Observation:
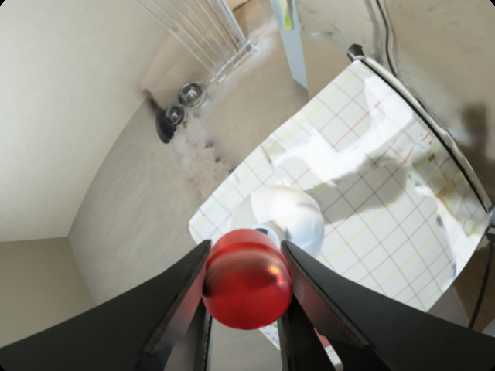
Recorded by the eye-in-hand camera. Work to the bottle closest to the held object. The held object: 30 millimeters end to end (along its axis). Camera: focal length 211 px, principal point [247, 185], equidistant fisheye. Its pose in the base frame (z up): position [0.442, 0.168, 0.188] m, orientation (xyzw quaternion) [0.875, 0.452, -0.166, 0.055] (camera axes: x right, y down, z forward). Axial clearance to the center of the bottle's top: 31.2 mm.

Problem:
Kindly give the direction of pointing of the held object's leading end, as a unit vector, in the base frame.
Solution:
[-0.26, -0.28, -0.92]
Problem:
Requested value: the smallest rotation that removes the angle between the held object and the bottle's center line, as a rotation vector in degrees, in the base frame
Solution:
[17, -15, 0]
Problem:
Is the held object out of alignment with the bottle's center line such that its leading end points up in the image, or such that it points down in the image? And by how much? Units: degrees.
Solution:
3° up
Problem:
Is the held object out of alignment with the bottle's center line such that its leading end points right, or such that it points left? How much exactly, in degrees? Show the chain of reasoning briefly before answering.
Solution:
Leading end at [245, 261]
30 mm back along its center line: [248, 298]
If it were straight, that would be at [206, 289]
The difference has a component of 38.7 px right
At about 3.41 px/mm, that's 38.7 / 3.41 = 11.3 mm
Its back end leans asin(11.3 / 30) = 22° that way, so its leading end points left
Answer: 22° left
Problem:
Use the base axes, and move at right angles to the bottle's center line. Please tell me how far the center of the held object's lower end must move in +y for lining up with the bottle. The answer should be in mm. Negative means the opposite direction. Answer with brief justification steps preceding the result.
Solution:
Move right ≈ -3.1 mm, along [0.57, 0.82, 0.00]
Move down in the image ≈ 0.3 mm, along [0.82, -0.57, 0.00]
y: -3.1 × 0.82 + 0.3 × -0.57 = -2.7 mm
Answer: -2.7
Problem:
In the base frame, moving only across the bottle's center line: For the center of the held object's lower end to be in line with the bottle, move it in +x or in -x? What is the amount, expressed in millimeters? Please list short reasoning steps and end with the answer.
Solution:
Move right ≈ -3.1 mm, along [0.57, 0.82, 0.00]
Move down in the image ≈ 0.3 mm, along [0.82, -0.57, 0.00]
x: -3.1 × 0.57 + 0.3 × 0.82 = -1.5 mm
Answer: 1.5 mm -x
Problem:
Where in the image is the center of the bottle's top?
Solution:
[260, 245]
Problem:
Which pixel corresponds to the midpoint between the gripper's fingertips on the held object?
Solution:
[245, 254]
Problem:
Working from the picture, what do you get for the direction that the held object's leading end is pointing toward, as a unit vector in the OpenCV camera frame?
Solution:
[-0.04, 0.01, 1.00]
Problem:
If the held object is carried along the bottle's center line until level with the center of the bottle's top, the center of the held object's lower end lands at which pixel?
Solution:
[265, 245]
